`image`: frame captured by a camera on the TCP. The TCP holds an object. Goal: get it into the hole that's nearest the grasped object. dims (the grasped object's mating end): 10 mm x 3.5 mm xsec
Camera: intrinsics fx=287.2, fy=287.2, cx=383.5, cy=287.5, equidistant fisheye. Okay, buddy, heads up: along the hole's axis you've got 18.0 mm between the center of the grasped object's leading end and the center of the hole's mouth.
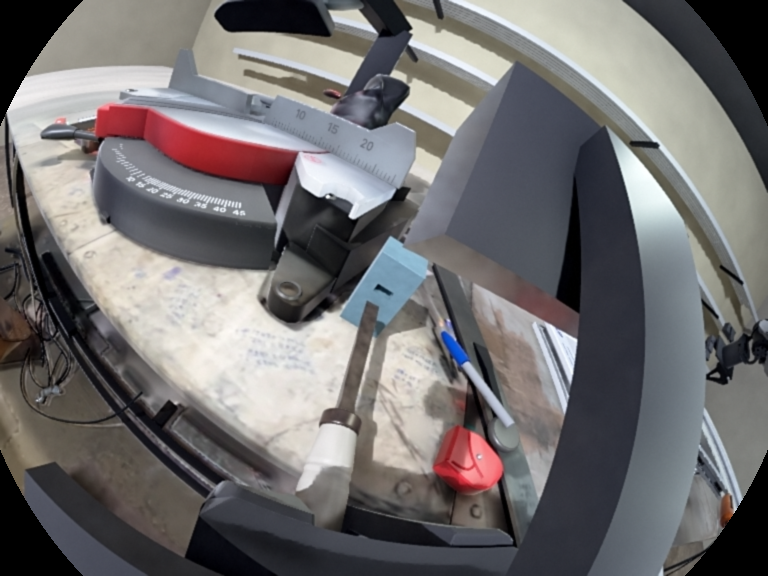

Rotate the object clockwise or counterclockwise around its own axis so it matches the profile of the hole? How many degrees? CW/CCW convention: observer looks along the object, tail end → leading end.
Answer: 1° clockwise

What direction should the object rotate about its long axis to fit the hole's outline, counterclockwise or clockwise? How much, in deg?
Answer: 1° clockwise

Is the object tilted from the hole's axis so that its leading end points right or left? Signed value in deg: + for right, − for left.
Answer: -5

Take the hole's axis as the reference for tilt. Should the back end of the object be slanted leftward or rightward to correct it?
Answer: It should be slanted leftward.

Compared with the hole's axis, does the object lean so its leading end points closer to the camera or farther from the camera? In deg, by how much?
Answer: 5° closer

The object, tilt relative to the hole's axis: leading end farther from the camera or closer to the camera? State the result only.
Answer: Closer

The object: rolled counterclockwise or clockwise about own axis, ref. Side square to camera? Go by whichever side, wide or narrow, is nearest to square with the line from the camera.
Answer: Clockwise

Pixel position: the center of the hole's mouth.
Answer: (383,292)

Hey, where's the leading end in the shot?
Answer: (373,303)

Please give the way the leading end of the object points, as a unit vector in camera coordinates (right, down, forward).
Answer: [0.15, -0.60, 0.79]

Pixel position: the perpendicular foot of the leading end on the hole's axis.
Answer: (378,305)

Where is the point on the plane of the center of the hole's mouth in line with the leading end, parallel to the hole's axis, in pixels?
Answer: (378,290)
